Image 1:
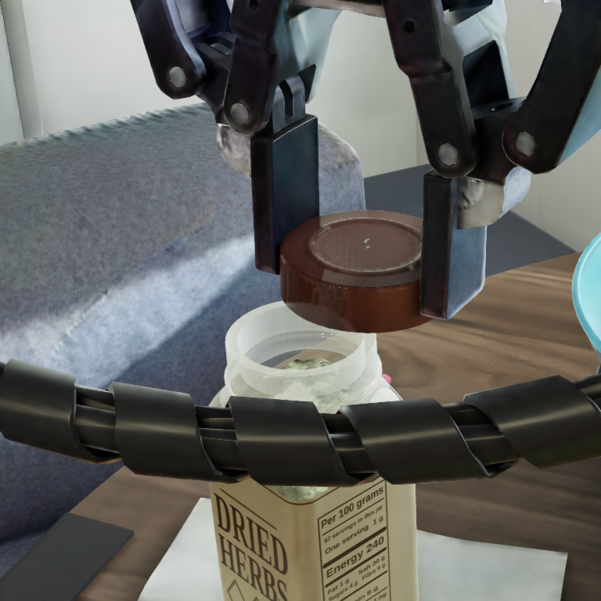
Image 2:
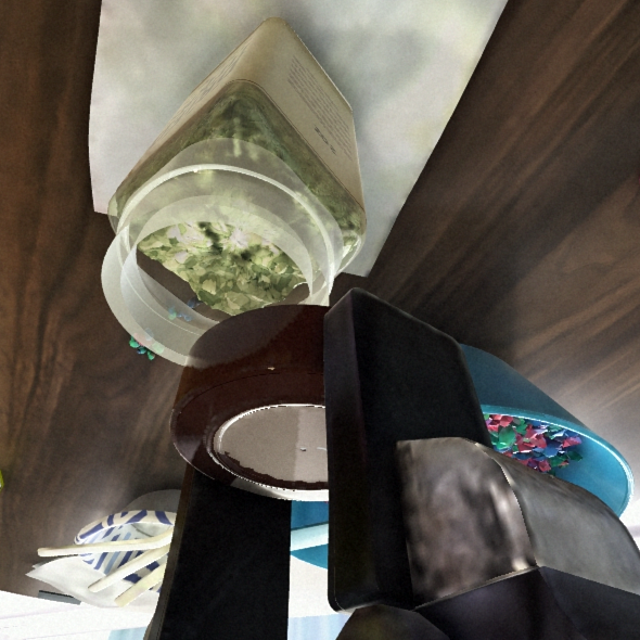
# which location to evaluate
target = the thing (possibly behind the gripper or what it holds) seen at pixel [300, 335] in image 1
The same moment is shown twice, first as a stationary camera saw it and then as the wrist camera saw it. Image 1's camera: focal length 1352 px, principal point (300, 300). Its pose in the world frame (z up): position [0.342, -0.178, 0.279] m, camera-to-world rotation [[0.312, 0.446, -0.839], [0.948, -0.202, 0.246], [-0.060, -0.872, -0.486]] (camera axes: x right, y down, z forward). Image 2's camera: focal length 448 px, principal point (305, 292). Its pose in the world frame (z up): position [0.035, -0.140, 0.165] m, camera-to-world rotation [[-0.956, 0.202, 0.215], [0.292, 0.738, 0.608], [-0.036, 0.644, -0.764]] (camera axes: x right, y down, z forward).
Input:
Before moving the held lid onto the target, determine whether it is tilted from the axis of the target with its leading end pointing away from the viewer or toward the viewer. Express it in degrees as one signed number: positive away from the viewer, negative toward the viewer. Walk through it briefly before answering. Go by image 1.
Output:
Leading end at (366, 289)
10 mm back along its center line: (367, 254)
If it were straight, that would be at (365, 254)
The difference has a component of 0.1 px toward the viewer
At about 1.82 px/mm, that's 0.1 / 1.82 = 0.1 mm
Its back end leans asin(0.1 / 10) = 1° that way, so its leading end points away from the viewer
So: 1
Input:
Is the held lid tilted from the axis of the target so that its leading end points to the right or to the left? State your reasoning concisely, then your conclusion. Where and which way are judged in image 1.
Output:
Leading end at (366, 289)
10 mm back along its center line: (367, 254)
If it were straight, that would be at (365, 254)
The difference has a component of 2.3 px to the right
At about 3.97 px/mm, that's 2.3 / 3.97 = 0.6 mm
Its back end leans asin(0.6 / 10) = 3° that way, so its leading end points to the left
So: Left
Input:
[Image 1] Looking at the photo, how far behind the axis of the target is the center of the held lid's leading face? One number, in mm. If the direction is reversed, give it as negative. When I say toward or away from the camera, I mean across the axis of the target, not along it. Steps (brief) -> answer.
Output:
Image 1: leading end at (366, 289), target at (300, 335)
Image 2: leading end at (305, 387), target at (217, 302)
Let g be the gap along the axis, d the offset away from image 1's camera, and s the offset to the right in image 1
s ≈ 17.2 mm
In image 1 it looks 10.6 mm out along the axis: 0.86 g + 0.51 d - 0.02 s = 10.6
In image 2 it looks 20.0 mm across the axis (right is positive): 0.95 d + 0.31 s = 20.0
Solving: g = 3.6 mm, d = 15.4 mm
So: 15.4
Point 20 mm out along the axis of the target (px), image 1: (295, 264)
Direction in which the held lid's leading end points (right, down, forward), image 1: [0.00, 0.87, 0.49]
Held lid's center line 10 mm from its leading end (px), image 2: (303, 436)
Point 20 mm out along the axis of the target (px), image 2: (189, 401)
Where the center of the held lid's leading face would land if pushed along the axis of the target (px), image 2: (306, 372)
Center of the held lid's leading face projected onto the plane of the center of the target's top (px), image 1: (367, 301)
